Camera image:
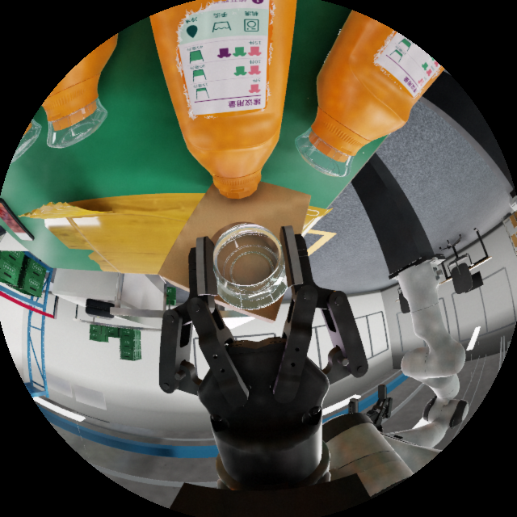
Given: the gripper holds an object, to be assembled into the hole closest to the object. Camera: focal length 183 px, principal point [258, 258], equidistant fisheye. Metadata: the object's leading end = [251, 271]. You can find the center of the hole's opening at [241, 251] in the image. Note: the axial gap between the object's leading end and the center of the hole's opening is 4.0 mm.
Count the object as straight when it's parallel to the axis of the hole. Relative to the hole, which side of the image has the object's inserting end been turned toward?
Right
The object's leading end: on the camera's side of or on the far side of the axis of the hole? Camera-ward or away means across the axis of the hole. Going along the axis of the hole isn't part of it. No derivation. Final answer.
Camera's side
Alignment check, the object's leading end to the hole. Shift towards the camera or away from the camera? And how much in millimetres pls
21.2 mm away
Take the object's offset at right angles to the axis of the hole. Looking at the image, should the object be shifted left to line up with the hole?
Yes
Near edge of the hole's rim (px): [246, 286]
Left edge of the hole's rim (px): [206, 256]
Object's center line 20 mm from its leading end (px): [249, 262]
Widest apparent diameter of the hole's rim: 72 px
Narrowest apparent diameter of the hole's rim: 65 px
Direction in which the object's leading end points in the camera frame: [0.06, 0.39, 0.92]
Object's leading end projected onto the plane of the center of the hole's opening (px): [251, 273]
